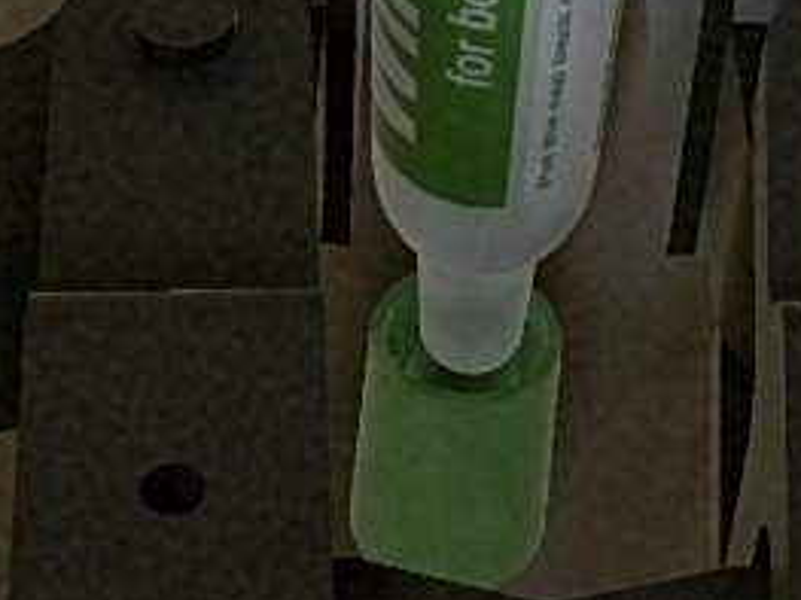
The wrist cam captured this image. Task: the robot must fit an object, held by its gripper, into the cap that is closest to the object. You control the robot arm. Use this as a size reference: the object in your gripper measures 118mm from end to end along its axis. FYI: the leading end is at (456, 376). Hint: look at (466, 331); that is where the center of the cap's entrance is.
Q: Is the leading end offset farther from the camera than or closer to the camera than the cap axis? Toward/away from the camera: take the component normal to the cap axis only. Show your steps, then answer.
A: Leading end at (456, 376), cap at (466, 331)
Gap along the axis ≈ 0.5 mm
Pushed straight in, it lands at (455, 380)
Its miss has a component of 50.0 px closer to the camera
Scale that way ≈ 9.16 px/mm
Offset = 50.0 / 9.16 = 5.5 mm
Answer: closer
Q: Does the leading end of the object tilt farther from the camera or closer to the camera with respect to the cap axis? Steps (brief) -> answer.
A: Leading end at (456, 376)
30 mm back along its center line: (471, 164)
If it were straight, that would be at (483, 101)
The difference has a component of 57.4 px closer to the camera
At about 9.43 px/mm, that's 57.4 / 9.43 = 6.1 mm
Its rear end leans asin(6.1 / 30) = 12° that way, so its leading end points farther from the camera
Answer: farther
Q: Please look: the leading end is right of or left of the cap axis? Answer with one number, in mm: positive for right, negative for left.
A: -0.5
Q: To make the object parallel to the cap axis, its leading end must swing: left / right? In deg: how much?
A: left, 1°
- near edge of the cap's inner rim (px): (460, 393)
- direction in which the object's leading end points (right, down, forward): [-0.08, 0.59, 0.80]
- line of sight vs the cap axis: 43°
